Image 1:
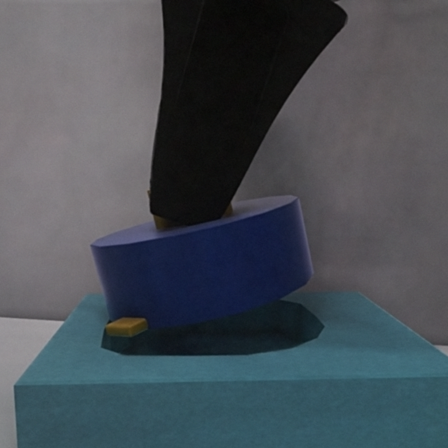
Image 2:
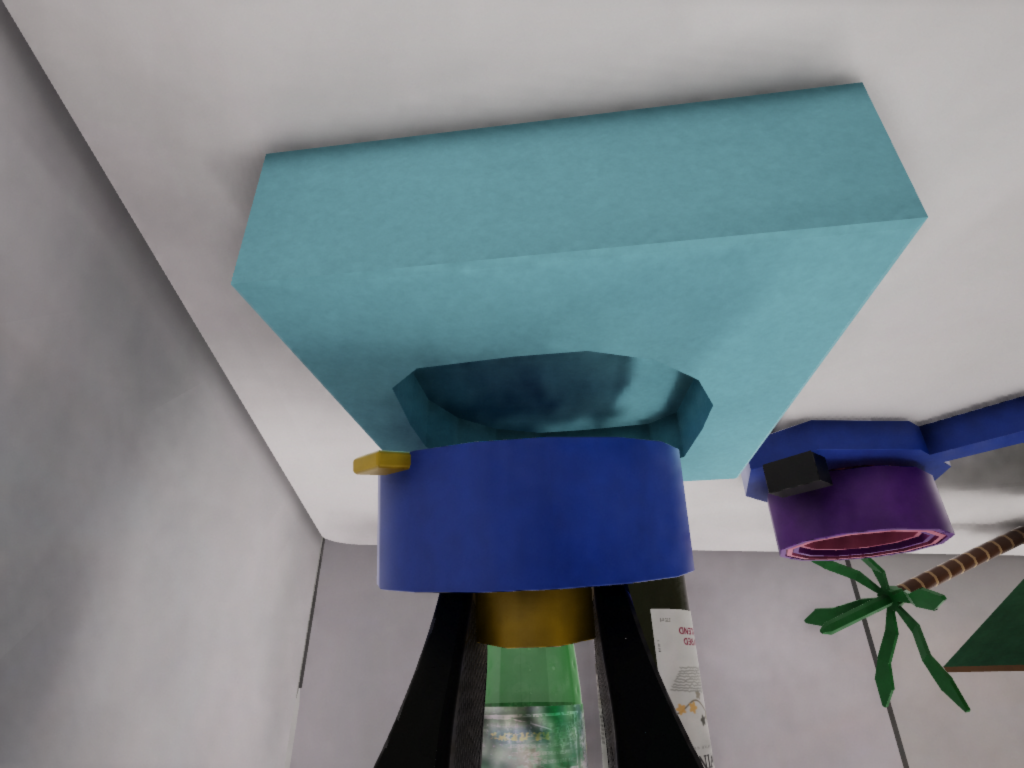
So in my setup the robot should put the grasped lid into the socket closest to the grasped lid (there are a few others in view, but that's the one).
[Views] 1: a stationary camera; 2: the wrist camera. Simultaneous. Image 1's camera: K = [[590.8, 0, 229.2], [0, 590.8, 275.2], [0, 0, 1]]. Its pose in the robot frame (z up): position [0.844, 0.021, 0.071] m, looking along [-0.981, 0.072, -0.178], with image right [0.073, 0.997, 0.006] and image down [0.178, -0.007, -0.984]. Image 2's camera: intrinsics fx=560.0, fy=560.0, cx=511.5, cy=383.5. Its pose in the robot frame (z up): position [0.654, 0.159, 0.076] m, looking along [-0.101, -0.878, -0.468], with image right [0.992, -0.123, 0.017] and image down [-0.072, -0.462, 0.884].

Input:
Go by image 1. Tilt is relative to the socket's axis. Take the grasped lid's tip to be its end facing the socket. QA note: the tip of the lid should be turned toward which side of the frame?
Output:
Left
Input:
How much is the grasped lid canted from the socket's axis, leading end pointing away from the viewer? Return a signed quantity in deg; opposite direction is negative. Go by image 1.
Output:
+1
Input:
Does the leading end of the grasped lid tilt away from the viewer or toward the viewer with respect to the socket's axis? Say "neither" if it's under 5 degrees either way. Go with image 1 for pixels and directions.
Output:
neither
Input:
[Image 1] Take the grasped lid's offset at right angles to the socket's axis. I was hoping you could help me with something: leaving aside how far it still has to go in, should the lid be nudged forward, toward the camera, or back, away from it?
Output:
forward
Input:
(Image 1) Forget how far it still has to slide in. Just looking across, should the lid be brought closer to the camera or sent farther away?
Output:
closer
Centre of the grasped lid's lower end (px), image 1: [211, 293]
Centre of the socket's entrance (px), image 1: [214, 322]
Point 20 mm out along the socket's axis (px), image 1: [215, 263]
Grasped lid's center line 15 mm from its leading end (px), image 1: [202, 251]
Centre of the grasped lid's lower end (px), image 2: [527, 462]
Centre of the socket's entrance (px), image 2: [559, 427]
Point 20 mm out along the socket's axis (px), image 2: [564, 506]
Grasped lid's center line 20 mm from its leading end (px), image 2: [532, 547]
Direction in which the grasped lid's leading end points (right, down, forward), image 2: [-0.05, -0.96, 0.26]
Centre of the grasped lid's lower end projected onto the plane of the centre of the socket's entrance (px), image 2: [526, 430]
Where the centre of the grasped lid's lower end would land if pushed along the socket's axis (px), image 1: [211, 316]
